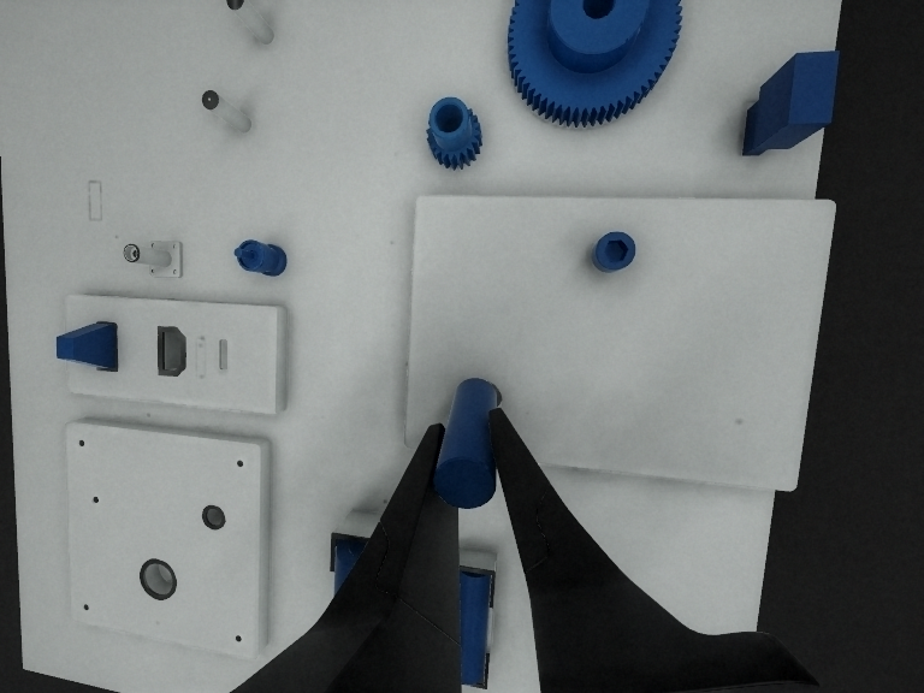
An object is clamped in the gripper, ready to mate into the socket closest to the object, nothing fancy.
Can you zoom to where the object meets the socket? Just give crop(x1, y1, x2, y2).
crop(370, 300, 570, 500)
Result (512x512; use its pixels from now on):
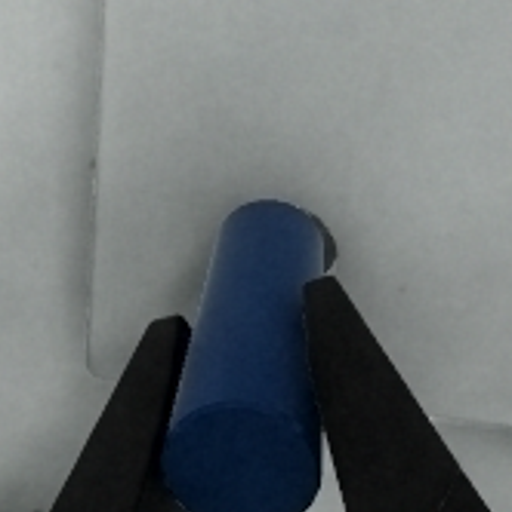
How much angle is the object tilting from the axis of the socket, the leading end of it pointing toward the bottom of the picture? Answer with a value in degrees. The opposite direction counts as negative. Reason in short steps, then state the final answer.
Leading end at (269, 247)
30 mm back along its center line: (254, 358)
If it were straight, that would be at (242, 299)
The difference has a component of 60.8 px toward the bottom of the picture
At about 8.2 px/mm, that's 60.8 / 8.2 = 7.4 mm
Its tail end leans asin(7.4 / 30) = 14° that way, so its leading end points toward the top of the picture
=> -14
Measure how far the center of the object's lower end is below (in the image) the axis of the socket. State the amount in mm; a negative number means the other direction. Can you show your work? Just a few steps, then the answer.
Leading end at (269, 247), socket at (284, 257)
Gap along the axis ≈ 8.2 mm
Pushed straight in, it lands at (275, 236)
Its miss has a component of 20.2 px toward the top of the picture
Scale that way ≈ 6.15 px/mm
Offset = 20.2 / 6.15 = 3.3 mm
=> -3.3
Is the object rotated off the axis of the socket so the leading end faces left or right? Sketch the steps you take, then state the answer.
Leading end at (269, 247)
30 mm back along its center line: (254, 358)
If it were straight, that would be at (242, 299)
The difference has a component of 10.9 px right
At about 8.33 px/mm, that's 10.9 / 8.33 = 1.3 mm
Its tail end leans asin(1.3 / 30) = 2° that way, so its leading end points left
=> left
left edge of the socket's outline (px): (231, 255)
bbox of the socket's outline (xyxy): [232, 205, 336, 308]
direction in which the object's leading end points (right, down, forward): [0.10, -0.31, 0.94]
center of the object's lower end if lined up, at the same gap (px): (279, 268)
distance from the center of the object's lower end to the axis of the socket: 3.6 mm
